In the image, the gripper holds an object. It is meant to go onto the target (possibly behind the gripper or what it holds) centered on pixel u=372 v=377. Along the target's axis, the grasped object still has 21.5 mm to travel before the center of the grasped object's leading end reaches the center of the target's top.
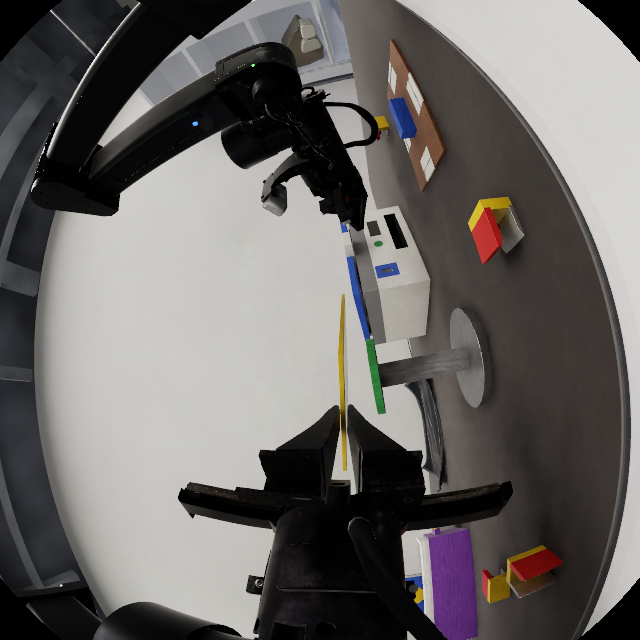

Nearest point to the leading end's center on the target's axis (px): (350, 380)

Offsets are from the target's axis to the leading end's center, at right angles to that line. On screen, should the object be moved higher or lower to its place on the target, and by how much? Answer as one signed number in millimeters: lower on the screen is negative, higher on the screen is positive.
-9.2 mm

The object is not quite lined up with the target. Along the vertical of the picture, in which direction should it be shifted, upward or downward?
Downward

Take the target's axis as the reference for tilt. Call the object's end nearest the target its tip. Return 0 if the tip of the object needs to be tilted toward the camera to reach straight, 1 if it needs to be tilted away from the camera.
0

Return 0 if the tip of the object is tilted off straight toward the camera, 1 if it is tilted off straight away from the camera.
1

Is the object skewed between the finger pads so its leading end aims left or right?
Right

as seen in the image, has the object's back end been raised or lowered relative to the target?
it's been raised.

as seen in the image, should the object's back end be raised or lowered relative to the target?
it should be lowered.
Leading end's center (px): (346, 371)

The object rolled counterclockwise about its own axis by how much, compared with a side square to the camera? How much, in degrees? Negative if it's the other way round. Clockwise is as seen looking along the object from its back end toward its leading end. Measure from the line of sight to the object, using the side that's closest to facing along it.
-30
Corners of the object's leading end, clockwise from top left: (344, 294), (347, 380), (346, 471), (343, 354)
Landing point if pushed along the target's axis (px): (370, 367)
